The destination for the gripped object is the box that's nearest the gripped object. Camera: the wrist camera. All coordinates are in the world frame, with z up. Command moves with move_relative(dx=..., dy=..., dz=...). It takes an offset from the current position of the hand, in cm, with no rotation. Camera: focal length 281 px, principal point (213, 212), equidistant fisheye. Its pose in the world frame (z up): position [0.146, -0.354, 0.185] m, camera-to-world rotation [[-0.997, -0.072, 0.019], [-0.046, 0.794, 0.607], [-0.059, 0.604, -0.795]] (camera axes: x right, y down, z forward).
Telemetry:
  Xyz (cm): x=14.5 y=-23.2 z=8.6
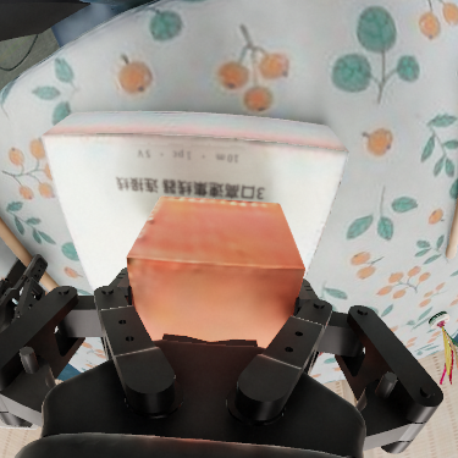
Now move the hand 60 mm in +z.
move_relative(dx=0.0, dy=0.0, dz=6.0)
